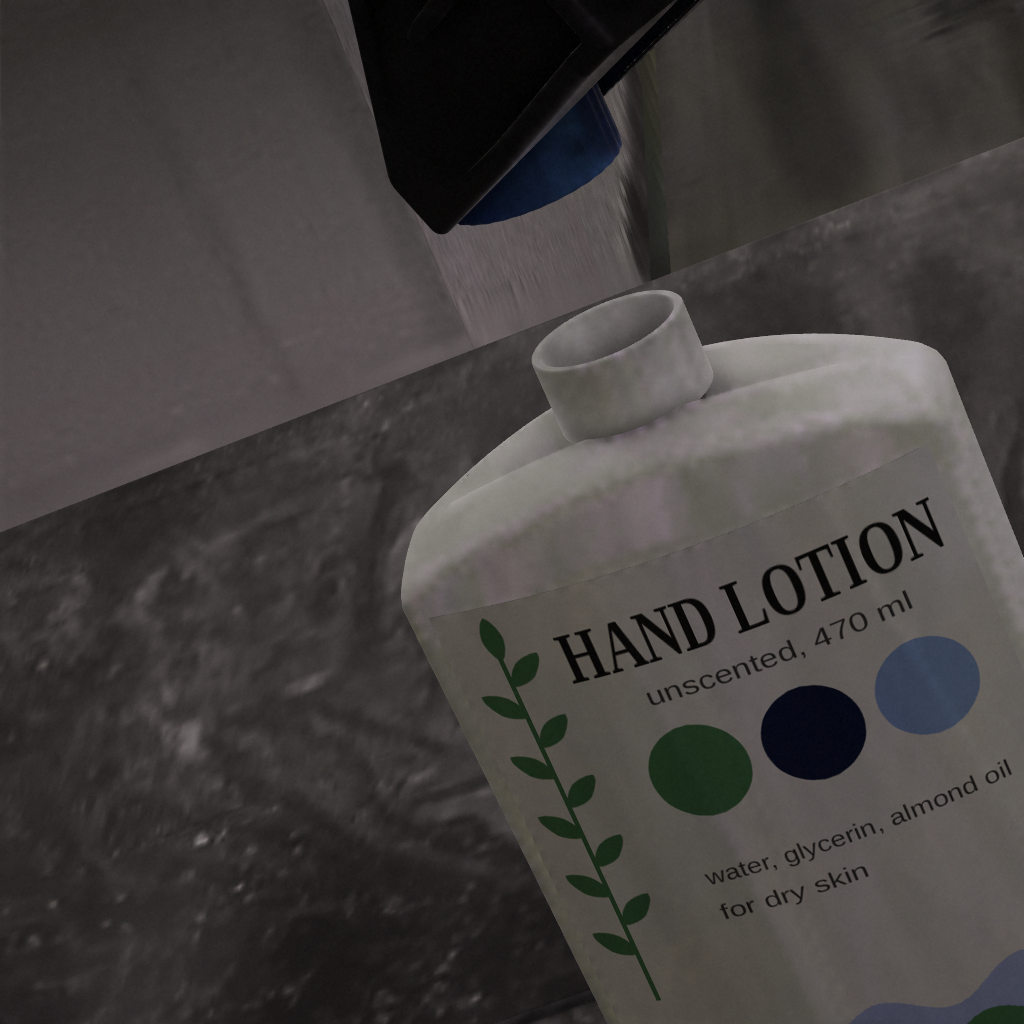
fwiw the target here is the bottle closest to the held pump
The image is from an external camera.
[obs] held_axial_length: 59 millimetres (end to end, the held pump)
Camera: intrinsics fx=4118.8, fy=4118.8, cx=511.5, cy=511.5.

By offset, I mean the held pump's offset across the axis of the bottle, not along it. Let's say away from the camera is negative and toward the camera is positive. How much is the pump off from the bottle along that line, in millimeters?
+6.6 mm

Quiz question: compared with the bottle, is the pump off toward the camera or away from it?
Toward it

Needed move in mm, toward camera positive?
-6.6 mm
